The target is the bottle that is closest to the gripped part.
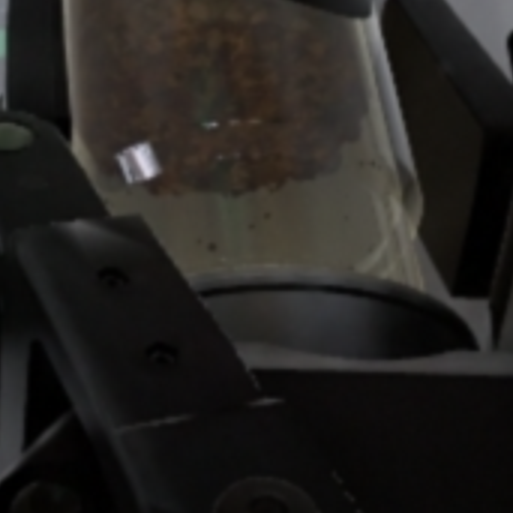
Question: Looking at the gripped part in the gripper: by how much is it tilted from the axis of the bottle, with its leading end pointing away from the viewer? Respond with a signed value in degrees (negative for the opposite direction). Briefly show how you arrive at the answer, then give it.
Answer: If it were straight, the gripped part would be seen about 64° from end-on
It's seen about 64° from end-on
Its back end leans 64 - 64 = 0°
=> 0

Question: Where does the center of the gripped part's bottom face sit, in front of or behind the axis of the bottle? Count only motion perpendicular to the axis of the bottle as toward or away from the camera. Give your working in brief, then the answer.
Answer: Leading end at (255, 370), bottle at (251, 348)
Gap along the axis ≈ 3.5 mm
Pushed straight on, it lands at (251, 341)
Its miss has a component of 7.5 px toward the viewer
Scale that way ≈ 4.21 px/mm
Offset = 7.5 / 4.21 = 1.8 mm
=> in front

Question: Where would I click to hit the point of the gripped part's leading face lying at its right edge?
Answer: (478, 355)

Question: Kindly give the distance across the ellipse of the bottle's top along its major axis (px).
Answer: 358

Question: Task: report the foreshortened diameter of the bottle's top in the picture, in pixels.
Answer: 164
